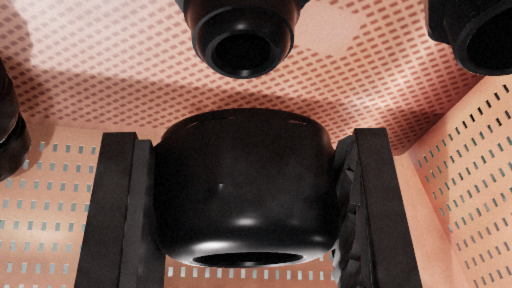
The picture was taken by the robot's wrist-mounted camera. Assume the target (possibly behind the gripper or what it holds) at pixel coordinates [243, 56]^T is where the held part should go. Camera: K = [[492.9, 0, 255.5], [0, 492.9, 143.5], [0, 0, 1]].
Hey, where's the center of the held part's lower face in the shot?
(245,142)
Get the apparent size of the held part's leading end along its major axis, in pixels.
169
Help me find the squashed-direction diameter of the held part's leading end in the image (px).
61
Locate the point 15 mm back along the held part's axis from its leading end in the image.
(247,206)
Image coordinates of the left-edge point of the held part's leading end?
(161,144)
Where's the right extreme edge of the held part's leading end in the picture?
(329,140)
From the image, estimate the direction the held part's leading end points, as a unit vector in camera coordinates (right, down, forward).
[-0.03, -0.94, 0.35]
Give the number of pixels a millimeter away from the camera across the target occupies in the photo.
2.5
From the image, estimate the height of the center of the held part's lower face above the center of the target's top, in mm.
28
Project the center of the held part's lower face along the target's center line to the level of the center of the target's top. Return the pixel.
(242,47)
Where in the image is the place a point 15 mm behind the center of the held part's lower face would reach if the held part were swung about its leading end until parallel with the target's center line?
(247,203)
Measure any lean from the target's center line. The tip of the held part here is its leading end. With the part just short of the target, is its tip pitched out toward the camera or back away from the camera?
Out toward the camera
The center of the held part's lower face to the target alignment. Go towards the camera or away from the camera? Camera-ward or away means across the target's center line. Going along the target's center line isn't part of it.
Away
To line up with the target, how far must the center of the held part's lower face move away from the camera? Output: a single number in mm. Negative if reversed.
4
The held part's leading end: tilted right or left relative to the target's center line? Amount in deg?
1 degree right
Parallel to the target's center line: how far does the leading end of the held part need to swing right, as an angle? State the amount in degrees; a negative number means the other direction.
-1
